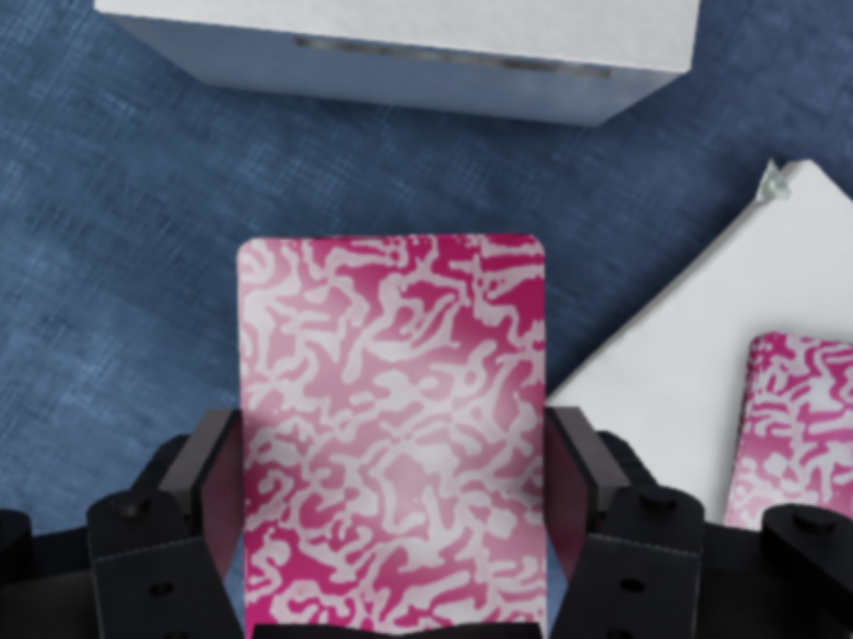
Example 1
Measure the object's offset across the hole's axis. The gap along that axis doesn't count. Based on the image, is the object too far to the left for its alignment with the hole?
Yes
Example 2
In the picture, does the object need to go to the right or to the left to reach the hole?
It needs to go to the right.
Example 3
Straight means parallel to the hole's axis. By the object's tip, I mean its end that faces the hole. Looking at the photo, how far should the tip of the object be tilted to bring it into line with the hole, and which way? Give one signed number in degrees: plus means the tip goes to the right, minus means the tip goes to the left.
7°
